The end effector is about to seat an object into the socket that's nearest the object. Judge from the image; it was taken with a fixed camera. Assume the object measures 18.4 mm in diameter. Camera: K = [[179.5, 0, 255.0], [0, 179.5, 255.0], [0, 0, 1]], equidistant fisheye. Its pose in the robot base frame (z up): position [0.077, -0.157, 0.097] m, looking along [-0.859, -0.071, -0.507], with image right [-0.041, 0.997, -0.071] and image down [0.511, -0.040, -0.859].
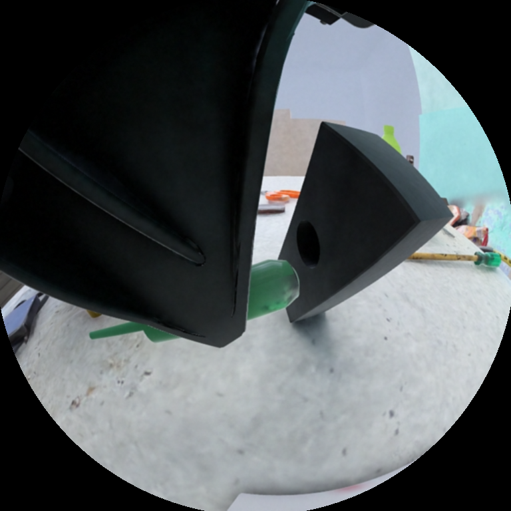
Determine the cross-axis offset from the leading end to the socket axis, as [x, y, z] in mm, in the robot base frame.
[-10.0, -2.9, 6.4]
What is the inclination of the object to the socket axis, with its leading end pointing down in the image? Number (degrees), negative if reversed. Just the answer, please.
-7
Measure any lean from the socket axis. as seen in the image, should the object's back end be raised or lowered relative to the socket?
it should be raised.
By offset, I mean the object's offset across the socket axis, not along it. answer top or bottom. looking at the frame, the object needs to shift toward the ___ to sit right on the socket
top
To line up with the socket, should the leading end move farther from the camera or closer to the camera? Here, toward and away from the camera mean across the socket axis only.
farther
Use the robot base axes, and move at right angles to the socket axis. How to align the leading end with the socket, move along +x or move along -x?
-x
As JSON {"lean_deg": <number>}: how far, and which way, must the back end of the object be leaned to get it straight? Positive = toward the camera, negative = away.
{"lean_deg": 5}
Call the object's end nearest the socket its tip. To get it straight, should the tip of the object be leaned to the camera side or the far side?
Lean it 5° to the far side.
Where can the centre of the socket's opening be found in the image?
[307, 244]
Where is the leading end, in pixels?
[295, 276]
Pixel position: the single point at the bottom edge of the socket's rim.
[312, 268]
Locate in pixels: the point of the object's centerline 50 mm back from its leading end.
[168, 317]
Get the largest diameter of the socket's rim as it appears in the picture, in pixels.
49 px
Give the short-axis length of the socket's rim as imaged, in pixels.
22 px
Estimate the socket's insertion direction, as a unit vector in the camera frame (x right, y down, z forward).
[0.97, -0.18, 0.17]
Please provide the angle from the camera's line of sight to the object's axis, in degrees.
75°
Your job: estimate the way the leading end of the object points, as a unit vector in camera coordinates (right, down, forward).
[0.95, -0.31, 0.09]
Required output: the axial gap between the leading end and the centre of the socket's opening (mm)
9.5 mm
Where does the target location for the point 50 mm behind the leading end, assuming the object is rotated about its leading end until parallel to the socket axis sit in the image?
[159, 303]
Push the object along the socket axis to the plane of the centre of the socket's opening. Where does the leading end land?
[318, 271]
